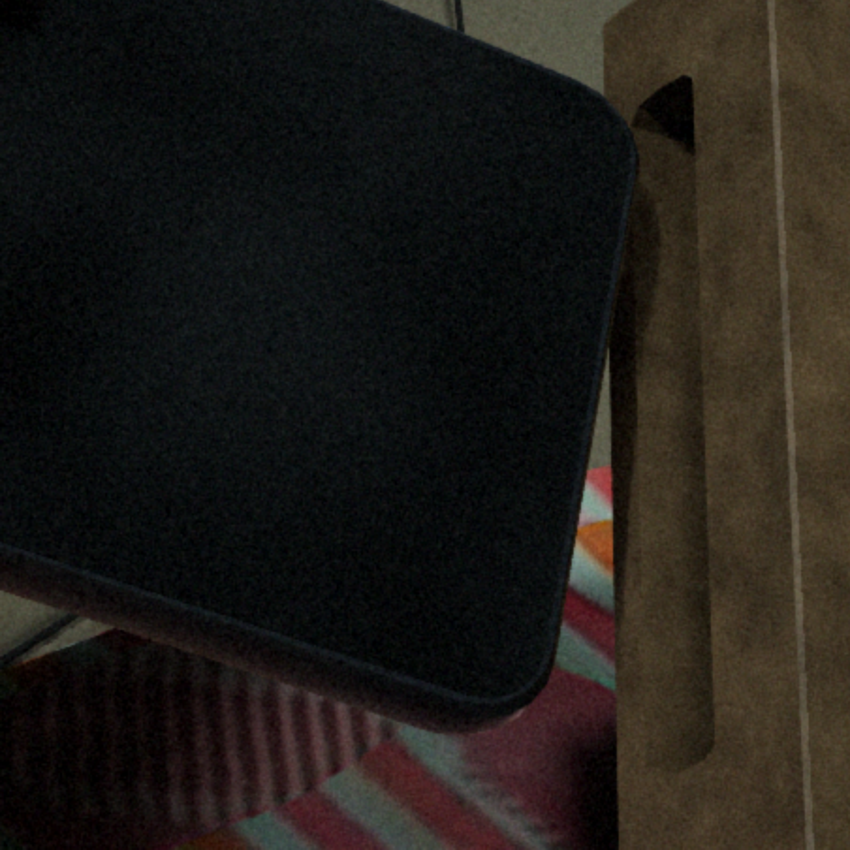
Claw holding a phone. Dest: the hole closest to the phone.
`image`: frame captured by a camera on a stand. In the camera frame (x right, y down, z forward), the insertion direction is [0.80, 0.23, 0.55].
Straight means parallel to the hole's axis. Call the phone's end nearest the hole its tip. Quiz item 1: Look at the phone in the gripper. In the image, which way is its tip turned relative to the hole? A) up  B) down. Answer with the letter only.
B
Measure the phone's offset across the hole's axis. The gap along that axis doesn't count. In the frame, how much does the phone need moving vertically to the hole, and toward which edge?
2.8 mm, toward the top edge
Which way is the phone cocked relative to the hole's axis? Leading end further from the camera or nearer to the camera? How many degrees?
nearer, 13 degrees
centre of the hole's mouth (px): (670, 412)
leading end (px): (589, 420)
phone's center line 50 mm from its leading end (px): (133, 251)
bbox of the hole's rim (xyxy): [630, 66, 715, 787]
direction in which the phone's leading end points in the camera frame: [0.87, 0.34, 0.35]
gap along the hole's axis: 9.2 mm
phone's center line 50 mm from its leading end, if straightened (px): (150, 309)
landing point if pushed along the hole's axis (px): (662, 438)
